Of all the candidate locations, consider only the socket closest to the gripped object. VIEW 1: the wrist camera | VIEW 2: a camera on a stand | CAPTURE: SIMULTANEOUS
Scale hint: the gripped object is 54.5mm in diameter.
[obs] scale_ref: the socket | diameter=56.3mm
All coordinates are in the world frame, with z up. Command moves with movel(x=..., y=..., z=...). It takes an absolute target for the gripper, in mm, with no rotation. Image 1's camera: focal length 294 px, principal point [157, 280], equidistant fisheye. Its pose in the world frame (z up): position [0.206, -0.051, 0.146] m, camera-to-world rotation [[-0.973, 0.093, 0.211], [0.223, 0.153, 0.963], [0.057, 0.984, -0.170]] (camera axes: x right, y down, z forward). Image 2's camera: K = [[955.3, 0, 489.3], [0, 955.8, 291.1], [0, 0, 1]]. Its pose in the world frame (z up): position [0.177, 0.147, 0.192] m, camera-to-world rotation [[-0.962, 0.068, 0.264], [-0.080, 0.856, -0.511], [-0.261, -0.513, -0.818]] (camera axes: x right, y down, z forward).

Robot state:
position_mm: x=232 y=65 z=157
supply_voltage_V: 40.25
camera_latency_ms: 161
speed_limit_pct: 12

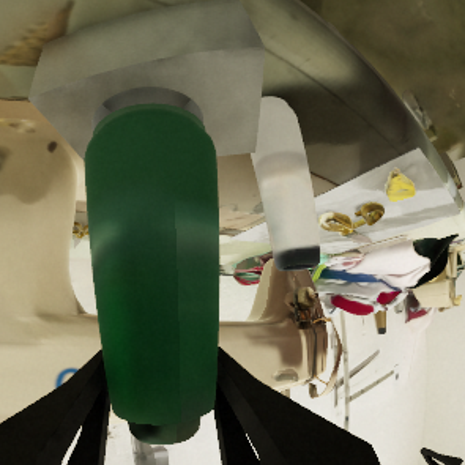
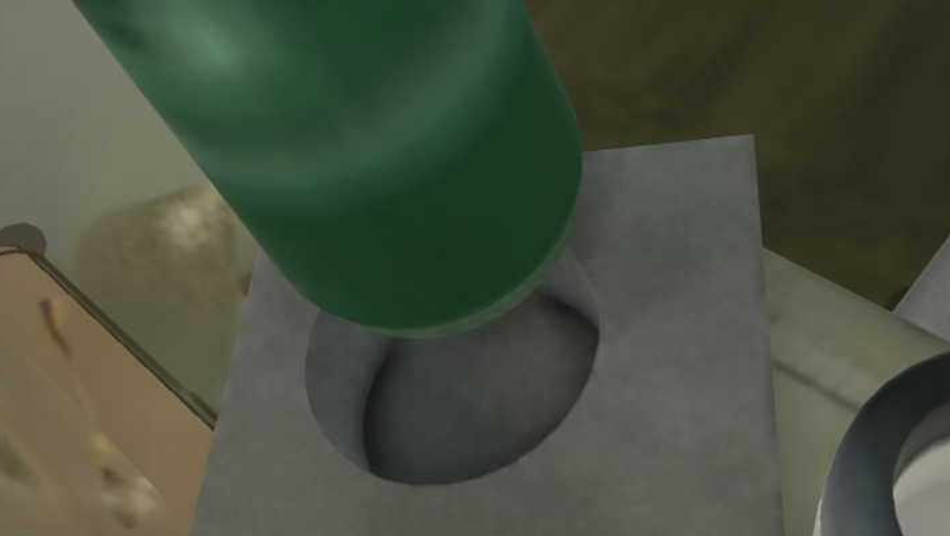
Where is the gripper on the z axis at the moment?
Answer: 157
